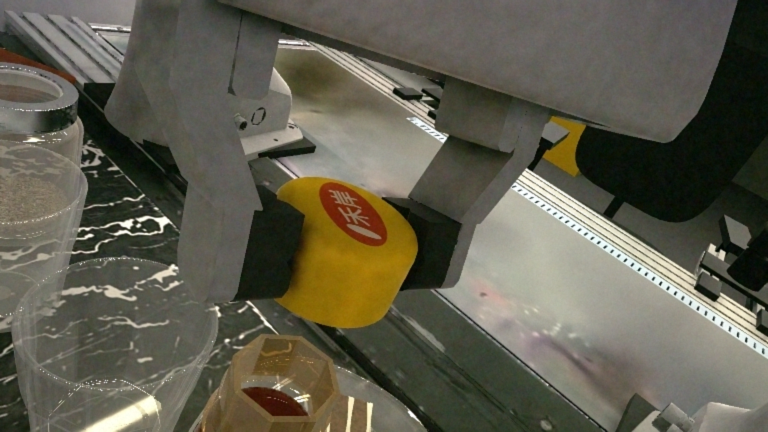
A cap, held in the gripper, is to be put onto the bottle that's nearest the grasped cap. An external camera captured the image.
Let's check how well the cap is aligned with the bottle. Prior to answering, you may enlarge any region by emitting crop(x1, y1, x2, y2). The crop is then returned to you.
crop(130, 112, 450, 432)
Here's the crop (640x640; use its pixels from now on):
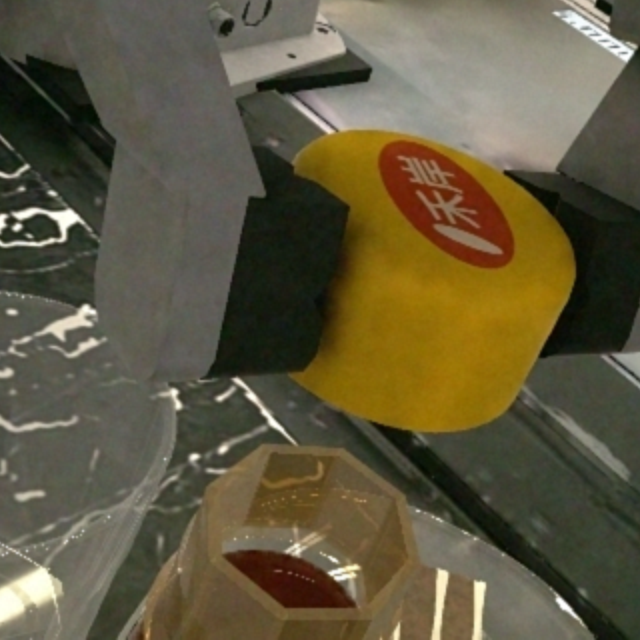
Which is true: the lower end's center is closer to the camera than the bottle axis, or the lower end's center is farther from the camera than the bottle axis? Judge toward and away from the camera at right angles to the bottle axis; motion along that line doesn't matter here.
farther
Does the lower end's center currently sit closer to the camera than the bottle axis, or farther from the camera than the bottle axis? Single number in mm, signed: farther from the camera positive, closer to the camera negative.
+6.2
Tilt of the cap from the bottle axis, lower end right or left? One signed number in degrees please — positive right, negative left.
-1.3
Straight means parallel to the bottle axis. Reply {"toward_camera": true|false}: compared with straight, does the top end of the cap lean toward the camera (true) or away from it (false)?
{"toward_camera": false}
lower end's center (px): (386, 330)
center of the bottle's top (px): (314, 525)
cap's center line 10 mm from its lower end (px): (420, 255)
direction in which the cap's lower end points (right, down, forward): [-0.39, 0.82, 0.41]
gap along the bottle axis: 24.6 mm
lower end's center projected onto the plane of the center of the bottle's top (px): (322, 483)
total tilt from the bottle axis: 4.3 degrees
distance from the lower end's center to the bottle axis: 6.3 mm
